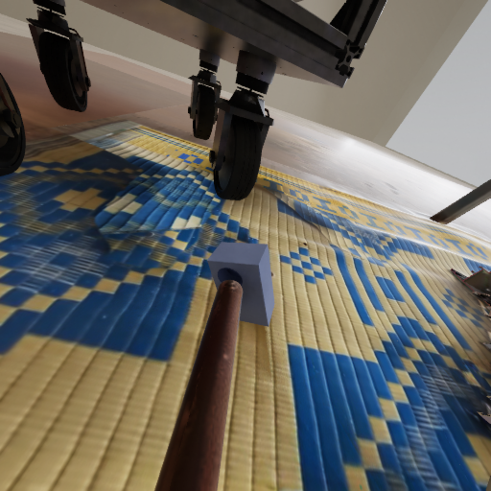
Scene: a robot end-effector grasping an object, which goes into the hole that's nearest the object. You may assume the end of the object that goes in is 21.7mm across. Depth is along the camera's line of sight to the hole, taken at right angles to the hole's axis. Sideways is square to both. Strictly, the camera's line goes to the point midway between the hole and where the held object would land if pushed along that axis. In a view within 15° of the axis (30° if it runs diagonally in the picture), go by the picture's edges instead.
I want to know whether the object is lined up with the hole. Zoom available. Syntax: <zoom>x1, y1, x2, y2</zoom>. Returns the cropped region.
<zoom>150, 240, 280, 370</zoom>
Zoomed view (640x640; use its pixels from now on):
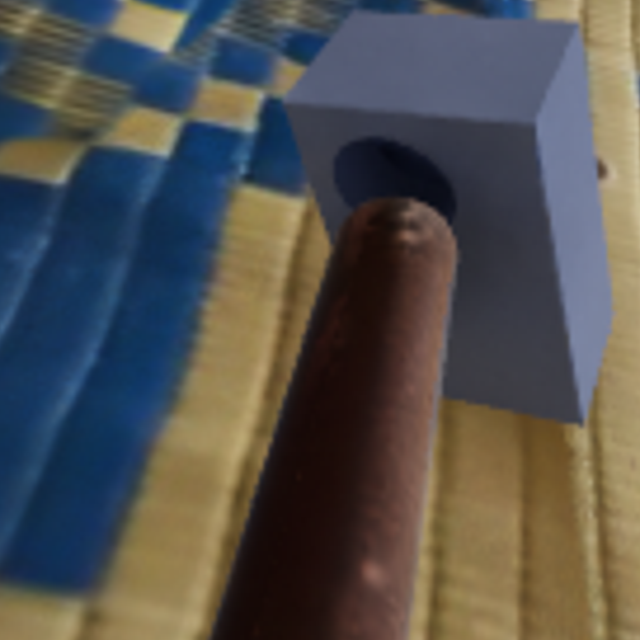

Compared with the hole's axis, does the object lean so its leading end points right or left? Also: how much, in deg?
10° left

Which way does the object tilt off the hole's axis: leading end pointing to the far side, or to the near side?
Far side

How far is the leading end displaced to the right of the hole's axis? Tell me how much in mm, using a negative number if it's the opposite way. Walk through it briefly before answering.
Leading end at (398, 241), hole at (393, 189)
Gap along the axis ≈ 9.1 mm
Pushed straight in, it lands at (417, 206)
Its miss has a component of 28.8 px right
Scale that way ≈ 5.4 px/mm
Offset = 28.8 / 5.4 = 5.3 mm
Final answer: 5.3
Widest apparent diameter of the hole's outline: 133 px
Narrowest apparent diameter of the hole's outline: 86 px
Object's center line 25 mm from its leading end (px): (374, 348)
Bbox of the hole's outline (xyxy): [332, 137, 456, 238]
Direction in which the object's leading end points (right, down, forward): [0.08, -0.45, 0.89]
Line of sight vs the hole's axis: 50°
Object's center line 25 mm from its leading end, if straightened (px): (336, 356)
